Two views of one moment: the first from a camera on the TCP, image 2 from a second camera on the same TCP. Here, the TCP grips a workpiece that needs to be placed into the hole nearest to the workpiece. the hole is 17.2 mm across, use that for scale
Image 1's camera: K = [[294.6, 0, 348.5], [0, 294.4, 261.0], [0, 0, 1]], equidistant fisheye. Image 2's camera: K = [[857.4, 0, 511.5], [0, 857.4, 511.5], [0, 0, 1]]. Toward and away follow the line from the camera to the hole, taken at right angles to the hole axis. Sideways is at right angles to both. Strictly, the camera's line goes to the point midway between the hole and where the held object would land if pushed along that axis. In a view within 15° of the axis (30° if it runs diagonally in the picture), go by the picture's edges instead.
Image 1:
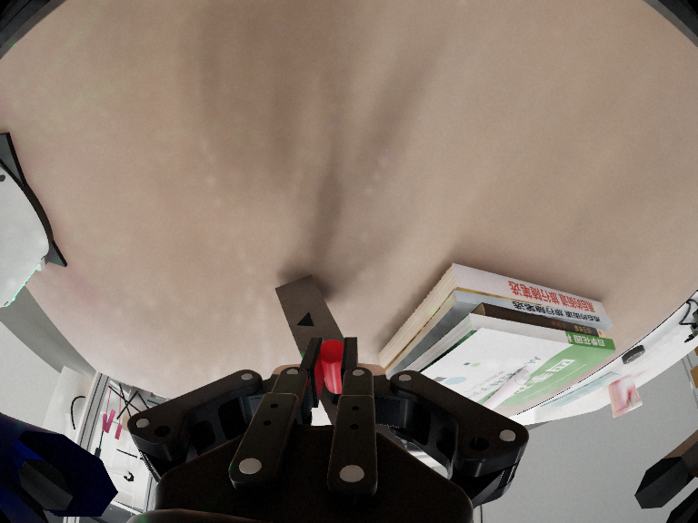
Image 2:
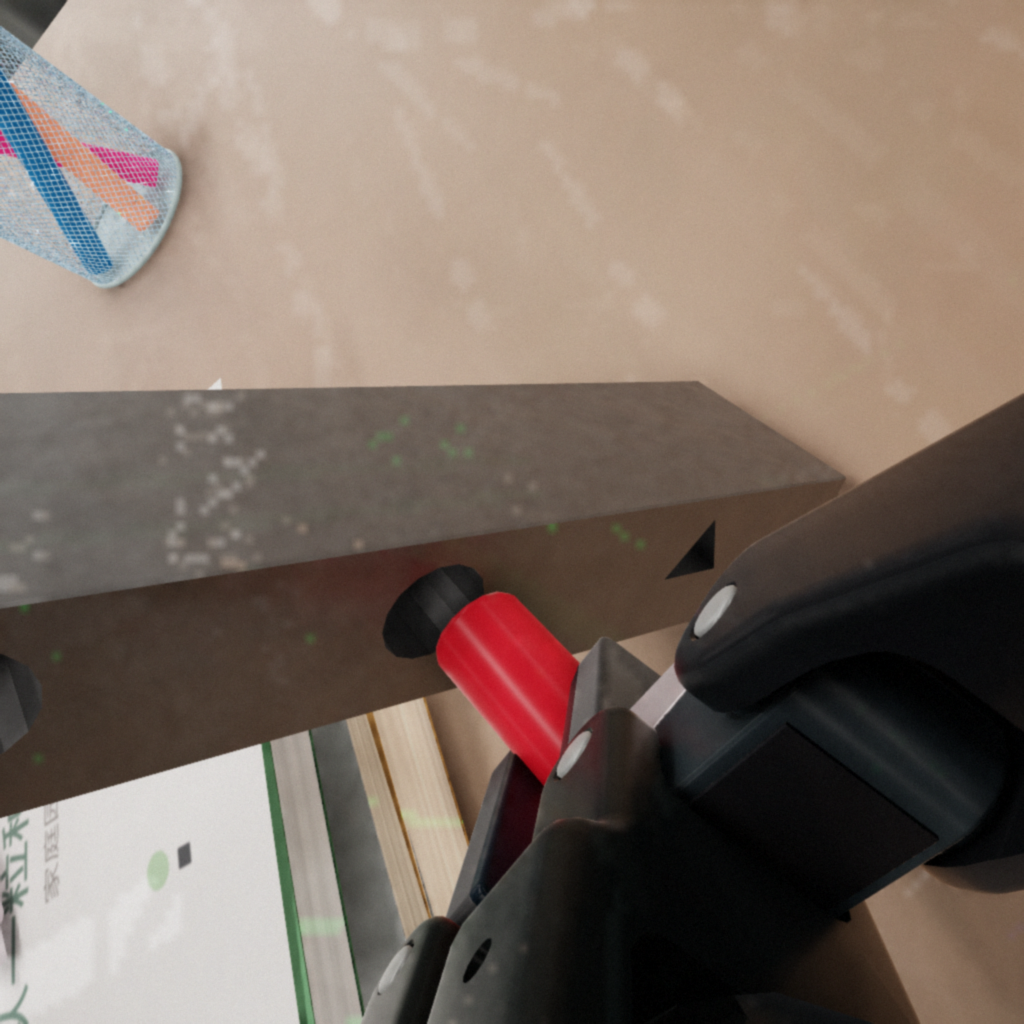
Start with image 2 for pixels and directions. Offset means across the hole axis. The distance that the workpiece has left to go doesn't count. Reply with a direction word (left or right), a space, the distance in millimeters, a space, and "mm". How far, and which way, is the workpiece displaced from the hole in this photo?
right 3.0 mm
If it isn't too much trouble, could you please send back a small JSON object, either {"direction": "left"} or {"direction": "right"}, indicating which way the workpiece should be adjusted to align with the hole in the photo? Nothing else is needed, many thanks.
{"direction": "left"}
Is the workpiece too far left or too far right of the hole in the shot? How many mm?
Right, 3.0 mm
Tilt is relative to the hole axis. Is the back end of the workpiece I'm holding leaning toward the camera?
No.
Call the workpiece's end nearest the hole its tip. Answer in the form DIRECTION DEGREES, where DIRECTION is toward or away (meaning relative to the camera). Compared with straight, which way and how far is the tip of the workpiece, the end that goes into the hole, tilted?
toward 6
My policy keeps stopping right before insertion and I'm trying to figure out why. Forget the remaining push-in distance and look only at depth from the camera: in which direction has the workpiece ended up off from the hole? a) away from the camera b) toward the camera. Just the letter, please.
a
